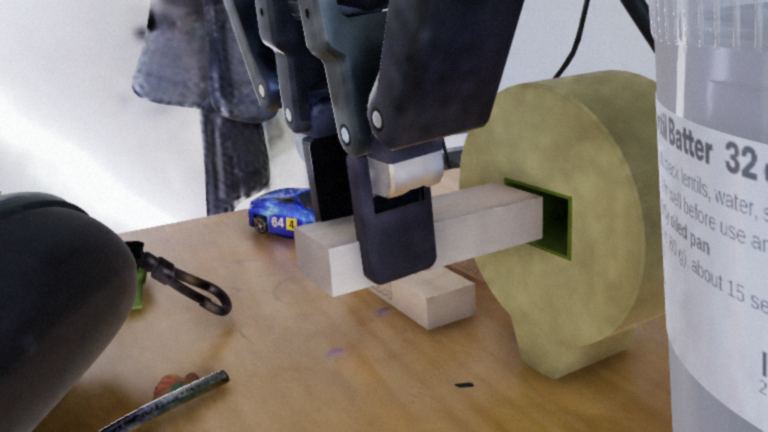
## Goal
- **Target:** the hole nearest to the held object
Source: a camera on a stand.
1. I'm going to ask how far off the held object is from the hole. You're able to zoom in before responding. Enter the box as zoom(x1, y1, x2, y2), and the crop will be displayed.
zoom(280, 42, 670, 432)
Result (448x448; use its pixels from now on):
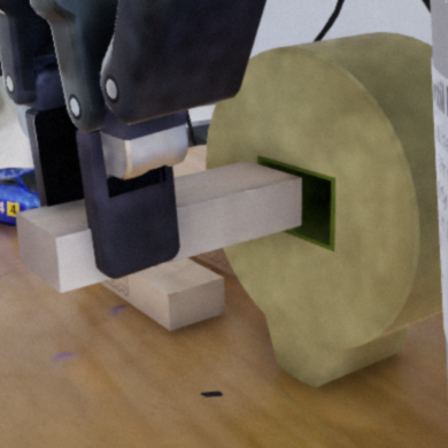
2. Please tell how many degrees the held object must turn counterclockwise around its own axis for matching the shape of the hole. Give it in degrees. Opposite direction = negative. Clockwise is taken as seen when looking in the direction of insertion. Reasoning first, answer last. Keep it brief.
Across its leading end, its midline runs from (273, 168) to (273, 215)
Matched to the hole, that would run from (273, 168) to (273, 215)
So it's rolled about 0°
Answer: 0
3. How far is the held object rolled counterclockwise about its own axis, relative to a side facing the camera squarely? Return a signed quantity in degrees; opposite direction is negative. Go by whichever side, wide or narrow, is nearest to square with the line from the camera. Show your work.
Across its leading end, its midline runs from (273, 168) to (273, 215)
Square to the camera, that would run from (267, 168) to (279, 215)
So it's rolled about 22° clockwise
Answer: -22
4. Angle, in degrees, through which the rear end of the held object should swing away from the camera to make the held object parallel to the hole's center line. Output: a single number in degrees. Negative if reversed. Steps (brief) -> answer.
If it were straight, the held object would be seen about 52° from end-on
It's seen about 52° from end-on
Its rear end leans 52 - 52 = 0°
Answer: 0
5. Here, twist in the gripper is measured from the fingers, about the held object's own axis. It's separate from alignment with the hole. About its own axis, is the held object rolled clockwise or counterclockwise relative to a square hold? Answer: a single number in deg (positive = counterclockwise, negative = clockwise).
+1
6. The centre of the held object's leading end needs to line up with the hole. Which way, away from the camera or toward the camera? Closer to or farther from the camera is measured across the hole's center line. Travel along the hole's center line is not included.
toward
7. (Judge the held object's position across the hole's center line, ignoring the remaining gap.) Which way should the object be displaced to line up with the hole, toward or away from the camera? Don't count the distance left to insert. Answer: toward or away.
toward
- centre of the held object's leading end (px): (273, 192)
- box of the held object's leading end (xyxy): [247, 160, 302, 225]
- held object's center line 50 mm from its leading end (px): (126, 229)
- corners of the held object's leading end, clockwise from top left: (247, 160), (302, 177), (302, 225), (247, 205)
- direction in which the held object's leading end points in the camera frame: [0.86, -0.20, 0.46]
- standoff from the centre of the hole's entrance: 3.0 mm
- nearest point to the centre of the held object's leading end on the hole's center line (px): (286, 203)
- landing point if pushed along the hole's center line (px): (281, 190)
